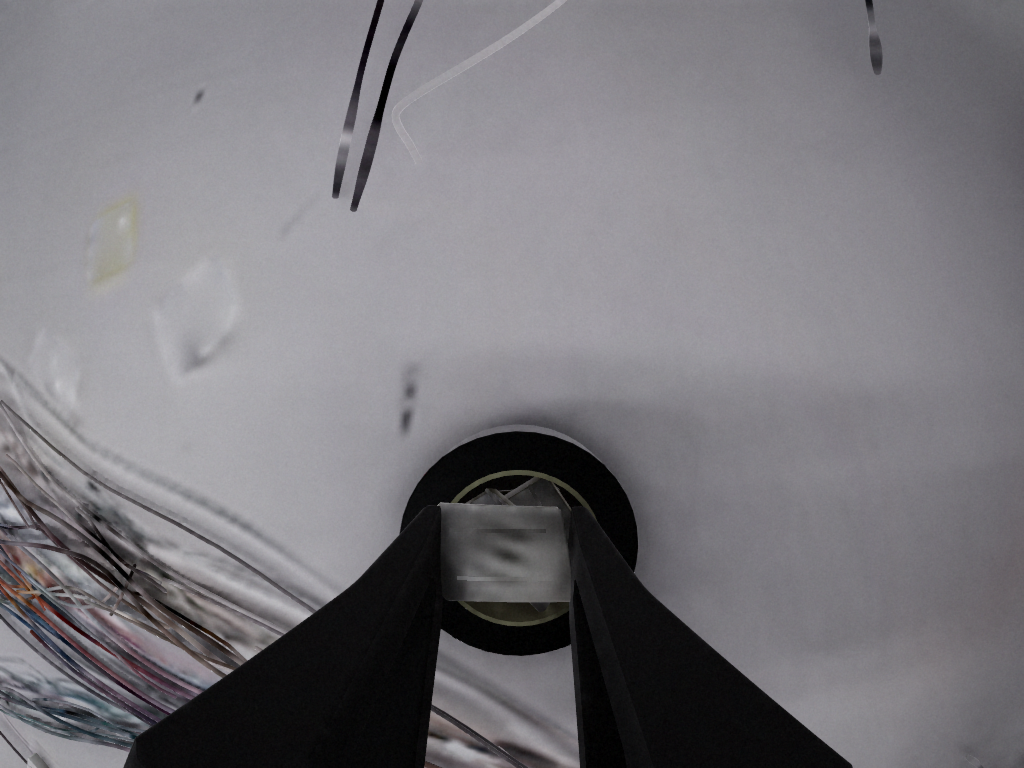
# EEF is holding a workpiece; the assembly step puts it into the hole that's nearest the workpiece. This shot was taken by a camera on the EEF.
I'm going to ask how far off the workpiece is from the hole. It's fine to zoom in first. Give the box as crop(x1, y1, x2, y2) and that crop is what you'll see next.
crop(330, 380, 700, 750)
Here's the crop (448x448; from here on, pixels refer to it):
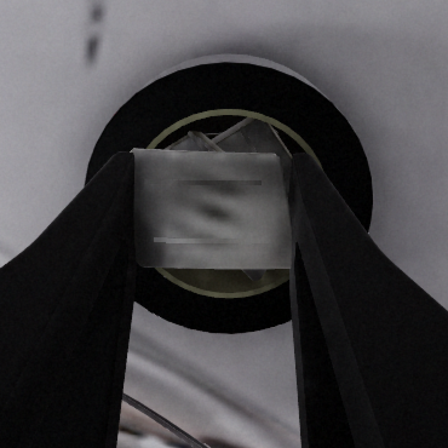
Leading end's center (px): [214, 205]
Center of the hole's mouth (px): [228, 208]
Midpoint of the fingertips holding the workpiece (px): [213, 179]
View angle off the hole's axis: 18.4 degrees
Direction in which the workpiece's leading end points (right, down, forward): [0.03, 0.23, 0.97]
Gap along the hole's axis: 7.7 mm
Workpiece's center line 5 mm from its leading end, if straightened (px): [213, 214]
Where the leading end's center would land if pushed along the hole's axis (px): [215, 193]
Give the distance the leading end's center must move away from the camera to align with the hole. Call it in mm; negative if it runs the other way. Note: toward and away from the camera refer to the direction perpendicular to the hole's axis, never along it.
2.9
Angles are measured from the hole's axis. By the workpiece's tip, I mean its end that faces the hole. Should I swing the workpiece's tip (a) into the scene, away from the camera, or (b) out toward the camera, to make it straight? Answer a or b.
b
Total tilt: 13.4 degrees
